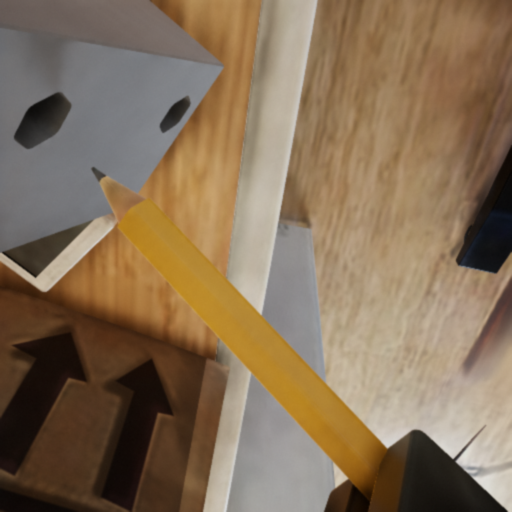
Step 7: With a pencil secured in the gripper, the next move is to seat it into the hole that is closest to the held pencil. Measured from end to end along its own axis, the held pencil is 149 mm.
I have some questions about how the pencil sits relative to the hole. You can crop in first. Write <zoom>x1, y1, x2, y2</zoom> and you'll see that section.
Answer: <zoom>10, 30, 290, 310</zoom>
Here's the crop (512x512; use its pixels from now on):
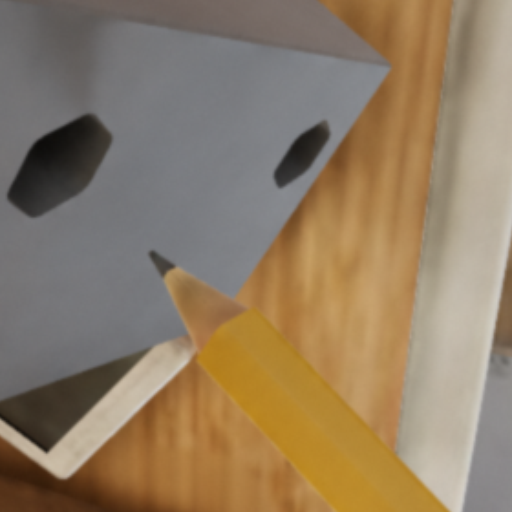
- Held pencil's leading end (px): [150, 251]
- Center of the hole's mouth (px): [61, 167]
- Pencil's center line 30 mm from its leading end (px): [363, 480]
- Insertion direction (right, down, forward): [-0.75, -0.66, 0.05]
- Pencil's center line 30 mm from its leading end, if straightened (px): [386, 462]
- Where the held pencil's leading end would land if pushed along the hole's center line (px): [74, 184]
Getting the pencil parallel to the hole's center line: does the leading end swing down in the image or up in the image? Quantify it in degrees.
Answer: Down, 5°
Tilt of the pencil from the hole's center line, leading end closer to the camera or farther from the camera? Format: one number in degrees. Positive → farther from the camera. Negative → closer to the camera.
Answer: 7
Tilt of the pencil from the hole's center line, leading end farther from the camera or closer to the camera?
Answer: Farther
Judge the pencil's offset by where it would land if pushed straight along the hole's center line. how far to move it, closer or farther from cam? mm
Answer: closer, 3.9 mm
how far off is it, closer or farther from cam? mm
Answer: farther, 3.9 mm
